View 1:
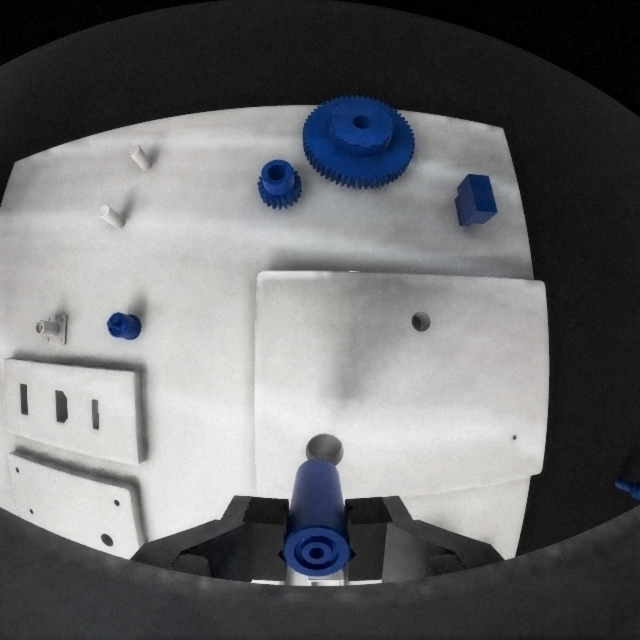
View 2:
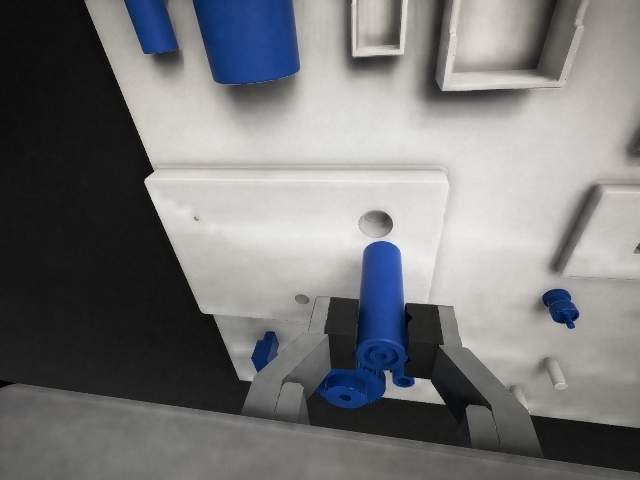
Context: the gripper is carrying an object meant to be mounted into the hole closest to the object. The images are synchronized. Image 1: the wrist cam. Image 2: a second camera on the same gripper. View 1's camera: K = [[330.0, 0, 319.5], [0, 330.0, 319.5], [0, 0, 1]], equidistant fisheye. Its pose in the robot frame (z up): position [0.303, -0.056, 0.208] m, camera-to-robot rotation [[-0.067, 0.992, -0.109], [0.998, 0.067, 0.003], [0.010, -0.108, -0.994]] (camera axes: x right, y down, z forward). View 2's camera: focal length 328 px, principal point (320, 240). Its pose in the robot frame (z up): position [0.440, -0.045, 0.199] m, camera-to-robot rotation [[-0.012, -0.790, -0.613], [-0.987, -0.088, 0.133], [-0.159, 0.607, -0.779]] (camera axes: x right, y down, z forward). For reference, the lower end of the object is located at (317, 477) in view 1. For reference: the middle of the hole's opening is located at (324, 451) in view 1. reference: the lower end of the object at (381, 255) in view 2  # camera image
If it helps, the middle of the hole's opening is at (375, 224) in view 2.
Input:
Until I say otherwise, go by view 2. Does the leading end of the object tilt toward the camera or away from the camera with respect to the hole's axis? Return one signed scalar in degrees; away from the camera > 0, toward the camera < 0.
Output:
1

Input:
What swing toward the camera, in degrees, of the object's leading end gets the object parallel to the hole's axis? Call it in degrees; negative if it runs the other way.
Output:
1

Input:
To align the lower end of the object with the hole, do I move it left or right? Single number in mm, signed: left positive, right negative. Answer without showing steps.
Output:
3.4

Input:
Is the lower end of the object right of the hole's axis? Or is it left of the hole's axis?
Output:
Right

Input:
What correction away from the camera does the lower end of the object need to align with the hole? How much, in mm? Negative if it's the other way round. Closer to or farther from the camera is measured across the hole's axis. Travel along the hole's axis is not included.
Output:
2.6

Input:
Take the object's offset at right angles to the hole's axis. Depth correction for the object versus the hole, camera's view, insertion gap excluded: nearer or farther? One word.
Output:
farther
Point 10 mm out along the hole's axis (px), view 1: (325, 458)
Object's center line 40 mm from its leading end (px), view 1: (316, 533)
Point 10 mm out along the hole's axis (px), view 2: (374, 237)
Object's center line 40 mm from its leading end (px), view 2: (381, 331)
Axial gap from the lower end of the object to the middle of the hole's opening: 26.4 mm
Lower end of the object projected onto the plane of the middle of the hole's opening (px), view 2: (382, 220)
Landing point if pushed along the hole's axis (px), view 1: (317, 457)
